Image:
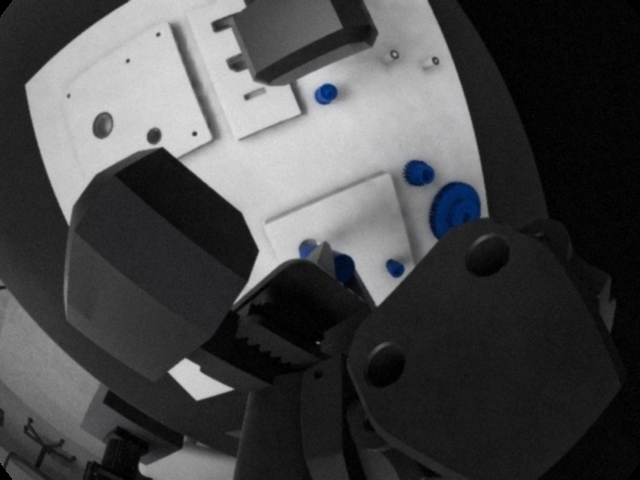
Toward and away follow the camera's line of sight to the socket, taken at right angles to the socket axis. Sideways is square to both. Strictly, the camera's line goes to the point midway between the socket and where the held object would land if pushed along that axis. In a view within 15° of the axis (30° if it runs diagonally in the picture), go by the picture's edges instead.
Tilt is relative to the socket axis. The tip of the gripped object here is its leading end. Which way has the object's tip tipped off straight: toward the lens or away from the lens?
Away from the lens, by 5°.

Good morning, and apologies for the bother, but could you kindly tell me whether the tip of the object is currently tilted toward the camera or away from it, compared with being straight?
Away

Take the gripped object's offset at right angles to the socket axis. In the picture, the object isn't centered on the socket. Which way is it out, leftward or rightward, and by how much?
Leftward, 1 mm

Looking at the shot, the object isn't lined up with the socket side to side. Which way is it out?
Left

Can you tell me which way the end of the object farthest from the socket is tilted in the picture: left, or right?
Right

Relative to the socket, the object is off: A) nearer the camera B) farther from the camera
A
